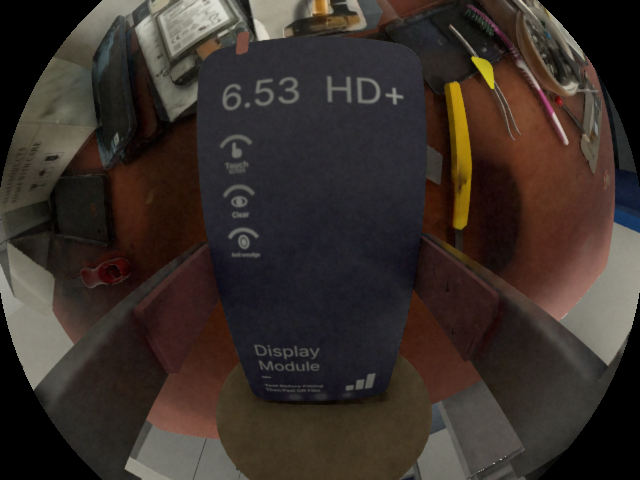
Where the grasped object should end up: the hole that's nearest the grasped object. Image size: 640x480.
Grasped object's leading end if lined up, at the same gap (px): (324, 397)
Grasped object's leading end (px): (320, 396)
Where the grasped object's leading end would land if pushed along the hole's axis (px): (320, 398)
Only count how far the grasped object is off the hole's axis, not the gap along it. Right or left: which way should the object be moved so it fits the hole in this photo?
right
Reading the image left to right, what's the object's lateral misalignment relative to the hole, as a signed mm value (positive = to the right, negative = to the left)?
-2.5 mm
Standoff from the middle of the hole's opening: 2.2 mm
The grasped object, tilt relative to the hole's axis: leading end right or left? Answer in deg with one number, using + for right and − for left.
0.9
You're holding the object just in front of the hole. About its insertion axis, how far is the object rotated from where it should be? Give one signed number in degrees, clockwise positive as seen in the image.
-1.9°
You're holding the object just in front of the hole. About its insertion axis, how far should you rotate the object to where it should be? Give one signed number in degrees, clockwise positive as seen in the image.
+1.9°
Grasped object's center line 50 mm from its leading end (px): (317, 336)
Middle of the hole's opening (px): (324, 399)
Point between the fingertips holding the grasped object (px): (315, 267)
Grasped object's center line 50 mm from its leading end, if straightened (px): (319, 336)
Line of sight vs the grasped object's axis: 31.1°
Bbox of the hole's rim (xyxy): [258, 390, 388, 405]
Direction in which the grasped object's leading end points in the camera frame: [0.02, 0.95, 0.32]
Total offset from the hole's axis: 2.6 mm
